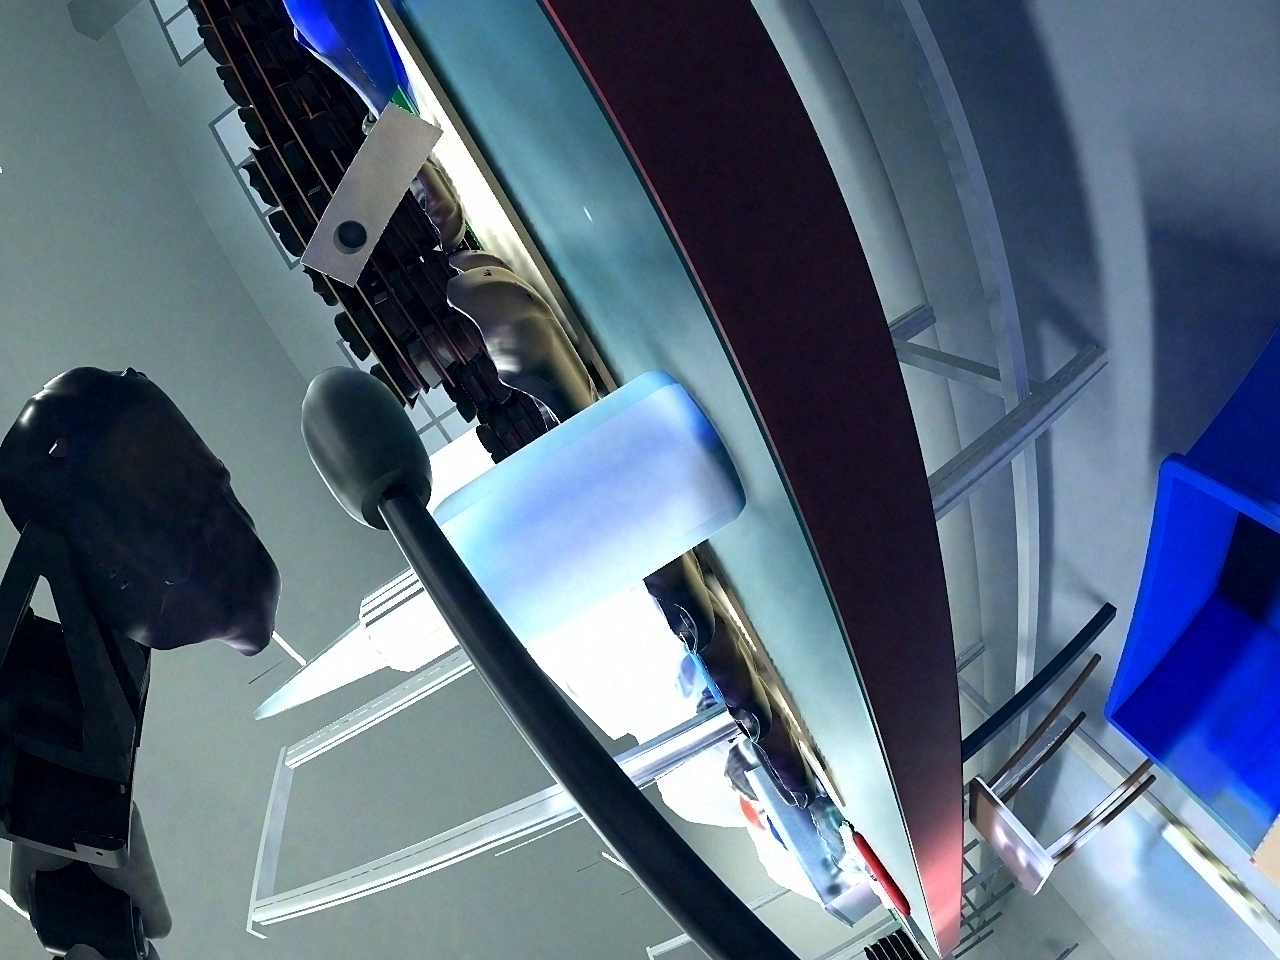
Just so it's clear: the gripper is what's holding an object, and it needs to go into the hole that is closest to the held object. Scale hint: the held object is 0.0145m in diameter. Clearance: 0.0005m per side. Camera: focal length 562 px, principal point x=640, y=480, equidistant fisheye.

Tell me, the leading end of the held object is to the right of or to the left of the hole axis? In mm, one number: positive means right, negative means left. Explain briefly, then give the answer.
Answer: Leading end at x=335, y=393, hole at x=349, y=237
Gap along the axis ≈ 182.5 mm
Pushed straight in, it lands at x=385, y=232
Its miss has a component of 35.7 px right
Scale that way ≈ 2.19 px/mm
Offset = 35.7 / 2.19 = 16.3 mm
Final answer: 16.3

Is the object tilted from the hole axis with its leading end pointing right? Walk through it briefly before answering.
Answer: Leading end at x=335, y=393
50 mm back along its center line: x=481, y=651
If it were straight, that would be at x=293, y=651
The difference has a component of 165.1 px right
At about 11.08 px/mm, that's 165.1 / 11.08 = 14.9 mm
Its back end leans asin(14.9 / 50) = 17° that way, so its leading end points left
Final answer: No

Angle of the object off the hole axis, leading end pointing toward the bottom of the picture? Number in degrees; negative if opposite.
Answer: -10
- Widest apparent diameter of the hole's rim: 35 px
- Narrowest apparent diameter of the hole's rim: 32 px
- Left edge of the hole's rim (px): x=333, y=241
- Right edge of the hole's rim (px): x=366, y=234
